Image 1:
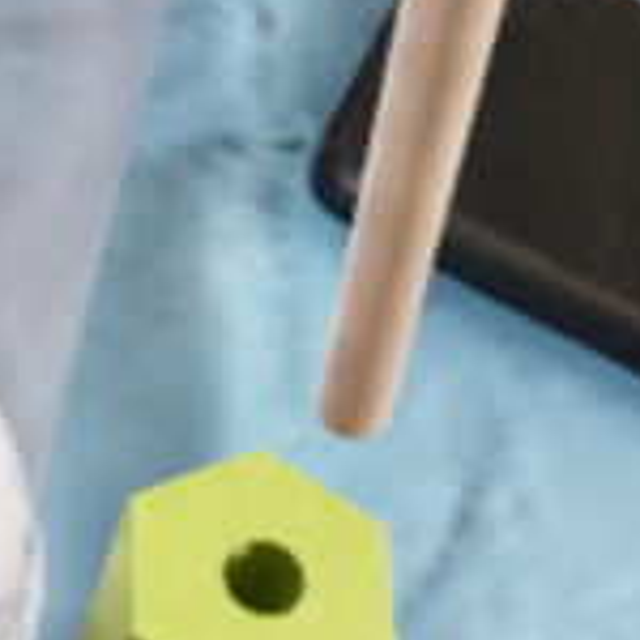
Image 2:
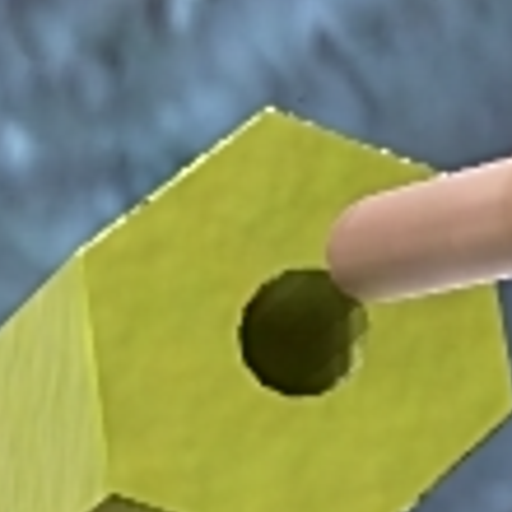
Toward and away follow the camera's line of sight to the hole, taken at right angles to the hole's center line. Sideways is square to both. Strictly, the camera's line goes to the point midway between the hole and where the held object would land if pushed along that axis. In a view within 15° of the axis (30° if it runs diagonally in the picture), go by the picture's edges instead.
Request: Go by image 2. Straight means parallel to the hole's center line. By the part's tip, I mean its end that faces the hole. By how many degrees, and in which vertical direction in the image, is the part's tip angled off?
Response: 12.1° up
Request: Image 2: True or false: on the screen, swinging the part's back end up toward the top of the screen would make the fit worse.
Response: False
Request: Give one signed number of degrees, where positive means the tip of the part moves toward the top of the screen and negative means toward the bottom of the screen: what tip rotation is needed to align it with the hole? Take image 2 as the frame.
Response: -12.1
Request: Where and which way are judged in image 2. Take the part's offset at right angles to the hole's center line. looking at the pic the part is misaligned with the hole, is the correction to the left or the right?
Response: to the right
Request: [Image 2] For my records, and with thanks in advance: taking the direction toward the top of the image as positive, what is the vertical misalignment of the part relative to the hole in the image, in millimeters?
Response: -2 mm
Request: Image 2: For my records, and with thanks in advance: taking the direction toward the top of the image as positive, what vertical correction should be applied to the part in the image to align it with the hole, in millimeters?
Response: +2 mm
